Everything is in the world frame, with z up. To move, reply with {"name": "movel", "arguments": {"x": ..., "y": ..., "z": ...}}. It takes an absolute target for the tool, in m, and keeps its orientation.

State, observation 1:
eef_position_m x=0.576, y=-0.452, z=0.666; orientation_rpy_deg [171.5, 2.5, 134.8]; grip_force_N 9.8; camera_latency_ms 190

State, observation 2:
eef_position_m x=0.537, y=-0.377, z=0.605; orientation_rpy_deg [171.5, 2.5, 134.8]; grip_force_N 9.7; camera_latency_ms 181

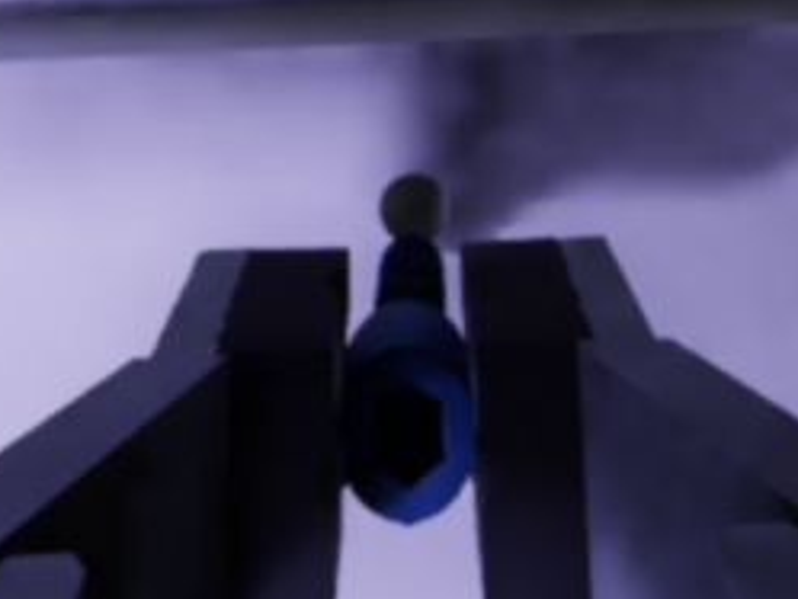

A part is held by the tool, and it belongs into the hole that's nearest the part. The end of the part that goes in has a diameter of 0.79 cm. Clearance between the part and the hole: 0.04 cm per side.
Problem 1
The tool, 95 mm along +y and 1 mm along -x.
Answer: {"name": "movel", "arguments": {"x": 0.536, "y": -0.282, "z": 0.605}}
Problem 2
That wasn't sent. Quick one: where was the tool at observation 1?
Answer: x=0.576, y=-0.452, z=0.666
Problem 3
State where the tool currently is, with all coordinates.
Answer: x=0.537, y=-0.377, z=0.605
